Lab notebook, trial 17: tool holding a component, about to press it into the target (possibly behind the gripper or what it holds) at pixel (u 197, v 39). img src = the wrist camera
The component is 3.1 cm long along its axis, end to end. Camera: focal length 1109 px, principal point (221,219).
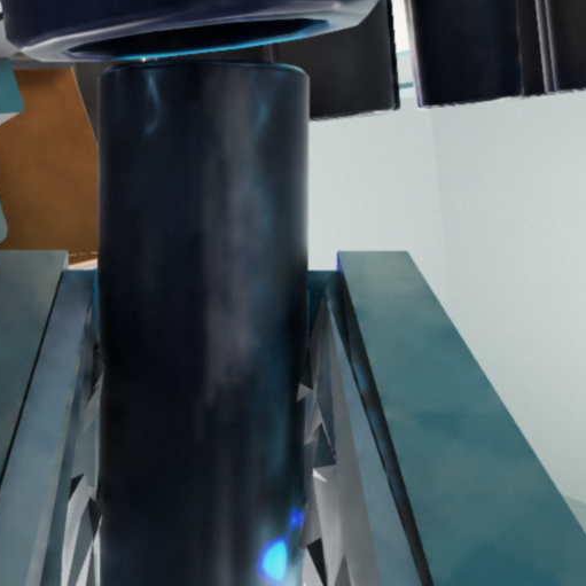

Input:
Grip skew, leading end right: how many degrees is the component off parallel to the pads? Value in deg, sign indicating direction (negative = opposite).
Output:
0
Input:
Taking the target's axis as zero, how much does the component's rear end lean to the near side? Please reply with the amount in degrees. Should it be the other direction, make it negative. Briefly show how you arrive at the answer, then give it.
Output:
If it were straight, the component would be seen about 87° from end-on
It's seen about 84° from end-on
Its rear end leans 87 - 84 = 3° to the near side, so its leading end points to the far side
=> 3
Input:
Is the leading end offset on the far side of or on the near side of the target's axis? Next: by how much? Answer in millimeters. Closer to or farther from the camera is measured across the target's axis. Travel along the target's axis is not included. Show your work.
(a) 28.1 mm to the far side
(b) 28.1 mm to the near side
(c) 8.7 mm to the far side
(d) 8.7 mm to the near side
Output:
Leading end at (204,70), target at (197,39)
Gap along the axis ≈ 1.1 mm
Pushed straight in, it lands at (201,51)
Its miss has a component of 12.7 px to the far side
Scale that way ≈ 1.46 px/mm
Offset = 12.7 / 1.46 = 8.7 mm
=> c
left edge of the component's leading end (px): (98,69)
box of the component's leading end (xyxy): [97, 58, 309, 80]
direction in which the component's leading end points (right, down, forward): [0.00, -1.00, -0.03]
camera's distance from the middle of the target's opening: 5.8 cm
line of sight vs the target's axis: 85°
